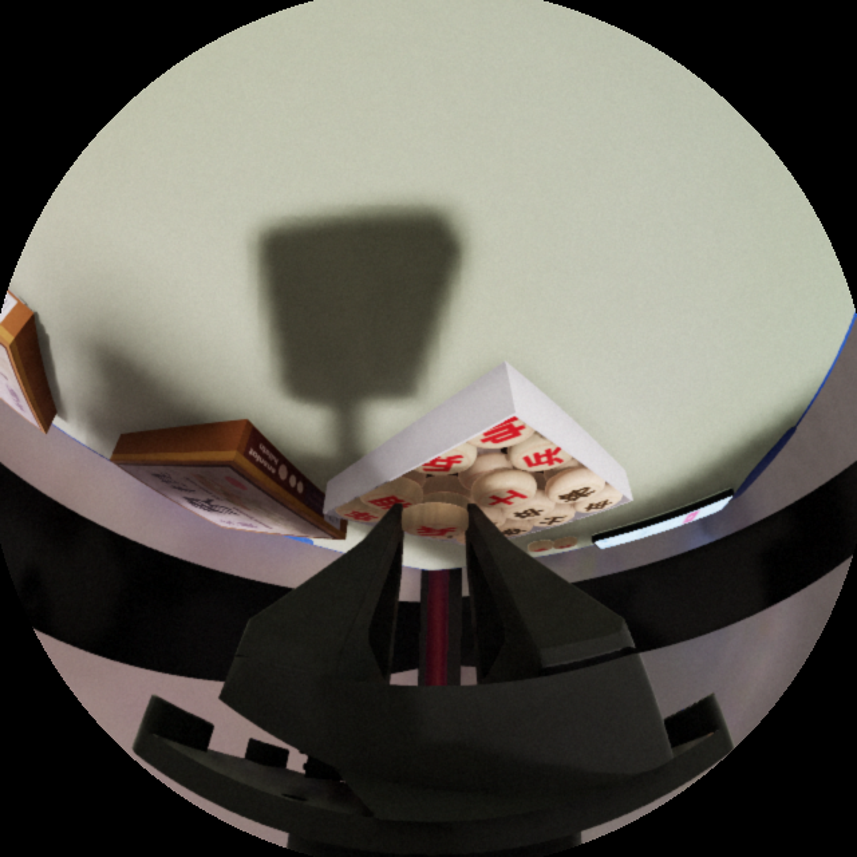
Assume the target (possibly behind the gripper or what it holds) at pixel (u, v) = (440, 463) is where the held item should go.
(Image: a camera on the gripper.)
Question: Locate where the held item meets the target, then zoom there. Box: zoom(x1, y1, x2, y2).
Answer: zoom(380, 430, 530, 580)
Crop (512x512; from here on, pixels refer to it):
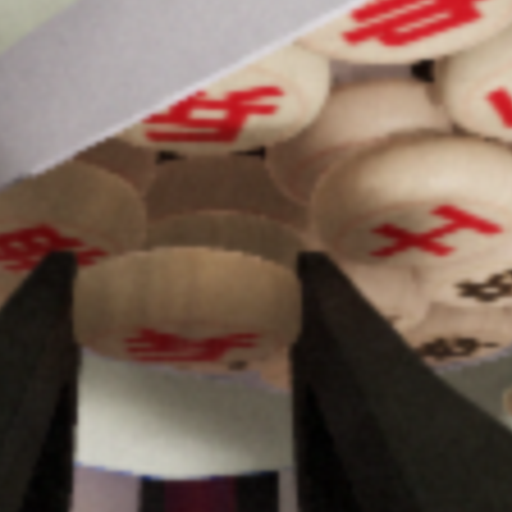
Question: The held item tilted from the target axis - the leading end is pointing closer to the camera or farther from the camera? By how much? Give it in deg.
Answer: closer, 1.5°
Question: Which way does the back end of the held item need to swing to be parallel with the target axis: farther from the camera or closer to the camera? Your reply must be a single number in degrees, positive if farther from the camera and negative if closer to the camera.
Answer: -1.5
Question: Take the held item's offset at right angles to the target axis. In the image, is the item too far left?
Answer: Yes
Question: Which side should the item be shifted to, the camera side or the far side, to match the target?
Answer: The camera side, 14.6 mm.
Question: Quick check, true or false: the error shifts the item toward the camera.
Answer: False
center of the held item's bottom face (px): (186, 277)
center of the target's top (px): (204, 113)
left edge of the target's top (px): (84, 113)
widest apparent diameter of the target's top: 236 px
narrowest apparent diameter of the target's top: 107 px
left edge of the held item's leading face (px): (73, 276)
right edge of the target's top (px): (323, 112)
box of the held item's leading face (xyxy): [73, 242, 298, 305]
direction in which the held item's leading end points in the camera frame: [0.01, -0.85, 0.53]
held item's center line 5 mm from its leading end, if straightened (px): (186, 319)
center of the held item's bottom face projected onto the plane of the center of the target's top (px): (186, 169)
